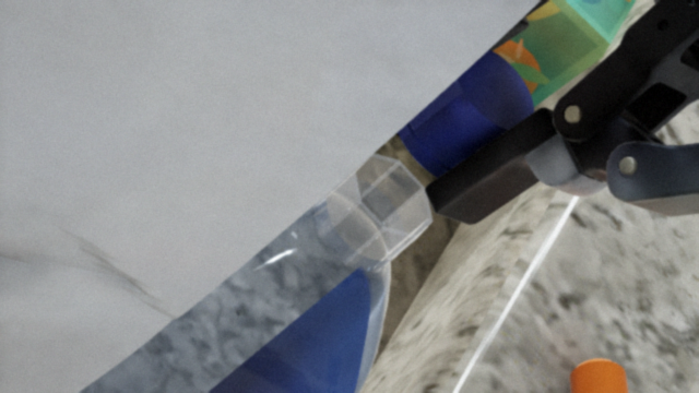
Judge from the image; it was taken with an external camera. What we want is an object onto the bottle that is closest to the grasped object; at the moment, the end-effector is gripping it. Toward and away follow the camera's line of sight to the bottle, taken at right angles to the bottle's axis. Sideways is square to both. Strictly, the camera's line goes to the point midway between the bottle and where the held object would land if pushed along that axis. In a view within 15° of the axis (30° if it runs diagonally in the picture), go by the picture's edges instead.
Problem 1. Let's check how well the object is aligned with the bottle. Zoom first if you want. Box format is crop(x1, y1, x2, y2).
crop(210, 30, 520, 340)
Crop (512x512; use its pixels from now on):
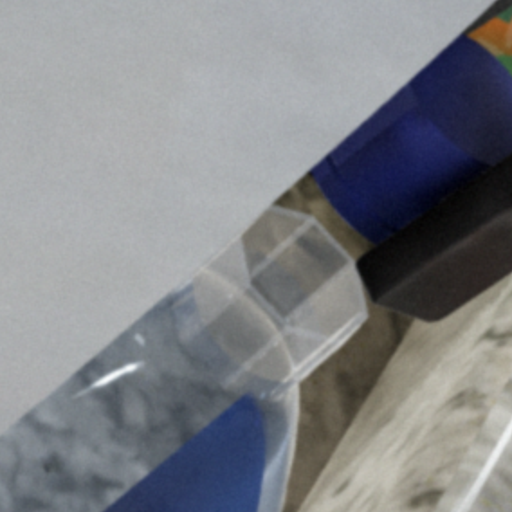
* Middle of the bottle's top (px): (301, 273)
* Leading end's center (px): (378, 176)
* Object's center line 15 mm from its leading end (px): (442, 120)
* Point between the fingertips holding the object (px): (339, 191)
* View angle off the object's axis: 56°
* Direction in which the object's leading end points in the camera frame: [-0.61, 0.53, 0.59]
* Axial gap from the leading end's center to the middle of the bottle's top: 26.5 mm
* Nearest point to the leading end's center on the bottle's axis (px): (405, 182)
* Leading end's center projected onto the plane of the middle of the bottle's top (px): (274, 268)
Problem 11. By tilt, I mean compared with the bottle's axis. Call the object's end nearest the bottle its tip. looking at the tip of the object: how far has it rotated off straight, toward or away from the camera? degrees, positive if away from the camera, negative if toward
-2°
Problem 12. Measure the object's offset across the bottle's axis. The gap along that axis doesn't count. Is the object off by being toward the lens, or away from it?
Toward the lens, 4.0 mm.
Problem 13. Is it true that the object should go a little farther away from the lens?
Yes
